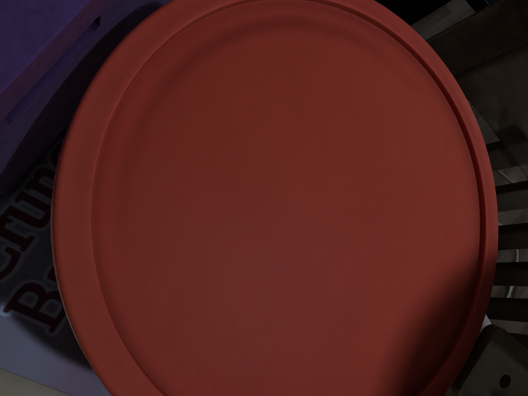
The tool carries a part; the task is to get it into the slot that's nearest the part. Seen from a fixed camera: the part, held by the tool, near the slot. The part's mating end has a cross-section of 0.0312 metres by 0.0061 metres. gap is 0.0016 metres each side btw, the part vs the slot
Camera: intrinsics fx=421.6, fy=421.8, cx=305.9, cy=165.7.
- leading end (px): (473, 356)
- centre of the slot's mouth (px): (56, 68)
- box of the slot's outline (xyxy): [3, 13, 100, 125]
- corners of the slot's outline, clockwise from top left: (100, 13), (99, 28), (9, 125), (3, 118)
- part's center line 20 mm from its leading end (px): (504, 381)
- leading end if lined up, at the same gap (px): (473, 355)
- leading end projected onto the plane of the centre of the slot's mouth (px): (55, 69)

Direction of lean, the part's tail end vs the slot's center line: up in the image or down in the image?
down

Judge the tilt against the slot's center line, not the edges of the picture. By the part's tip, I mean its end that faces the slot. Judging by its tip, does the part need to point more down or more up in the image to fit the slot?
down

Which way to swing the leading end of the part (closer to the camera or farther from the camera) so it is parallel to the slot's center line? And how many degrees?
closer, 3°

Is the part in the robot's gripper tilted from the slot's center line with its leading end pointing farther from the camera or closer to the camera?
farther

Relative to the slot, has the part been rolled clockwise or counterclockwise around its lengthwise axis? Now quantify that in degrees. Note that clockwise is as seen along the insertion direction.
counterclockwise, 12°
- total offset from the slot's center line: 0.3 mm
